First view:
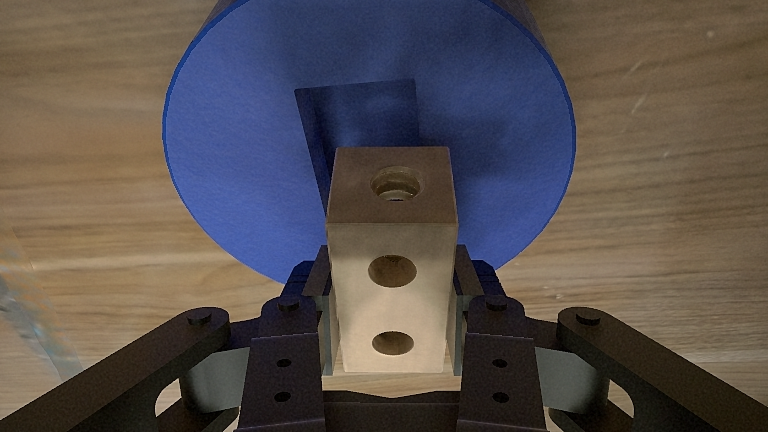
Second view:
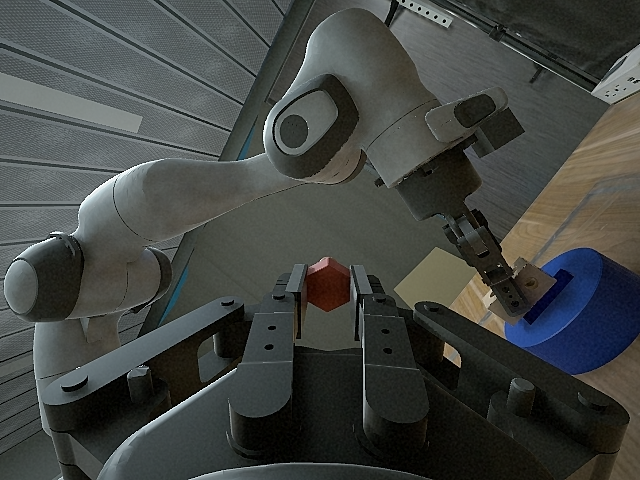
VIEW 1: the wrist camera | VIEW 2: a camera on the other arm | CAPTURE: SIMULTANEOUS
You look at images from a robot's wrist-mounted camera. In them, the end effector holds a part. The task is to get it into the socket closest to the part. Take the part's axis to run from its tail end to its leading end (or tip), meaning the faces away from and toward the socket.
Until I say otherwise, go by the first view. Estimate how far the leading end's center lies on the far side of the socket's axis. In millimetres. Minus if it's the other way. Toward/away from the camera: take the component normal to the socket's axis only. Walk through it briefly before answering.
The first view: leading end at (393, 229), socket at (369, 178)
The second view: leading end at (530, 299), socket at (546, 296)
Let g be the gap along the axis, d the offset away from the first view's camera, and s the offset to the right in the first view
s ≈ 7.8 mm
In the first view it looks 14.8 mm out along the axis: 0.63 g + 0.78 d - 0.03 s = 14.8
In the second view it looks 8.2 mm out along the axis: 0.91 g + 0.06 d - 0.4 s = 8.2
Solving: g = 11.8 mm, d = 9.7 mm
So: 9.7
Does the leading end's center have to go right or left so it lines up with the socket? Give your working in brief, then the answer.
Leading end at (393, 229), socket at (369, 178)
Gap along the axis ≈ 11.7 mm
Pushed straight in, it lands at (393, 203)
Its miss has a component of 25.2 px right
Scale that way ≈ 3.23 px/mm
Offset = 25.2 / 3.23 = 7.8 mm
So: left
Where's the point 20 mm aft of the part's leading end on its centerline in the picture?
(392, 280)
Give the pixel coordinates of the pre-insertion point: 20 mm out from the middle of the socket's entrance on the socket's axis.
(366, 223)
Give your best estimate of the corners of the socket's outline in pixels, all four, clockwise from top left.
(293, 89), (415, 78), (428, 247), (334, 253)
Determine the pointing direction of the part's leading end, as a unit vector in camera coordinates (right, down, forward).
[0.02, -0.68, 0.74]
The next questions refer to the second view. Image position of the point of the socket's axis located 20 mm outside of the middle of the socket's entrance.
(527, 284)
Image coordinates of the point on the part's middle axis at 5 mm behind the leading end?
(525, 296)
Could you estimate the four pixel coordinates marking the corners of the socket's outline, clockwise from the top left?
(560, 268), (576, 274), (530, 325), (520, 314)
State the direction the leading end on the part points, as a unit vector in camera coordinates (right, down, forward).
[0.81, 0.56, -0.20]
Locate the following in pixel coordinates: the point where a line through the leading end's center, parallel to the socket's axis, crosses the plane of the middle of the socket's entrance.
(541, 306)
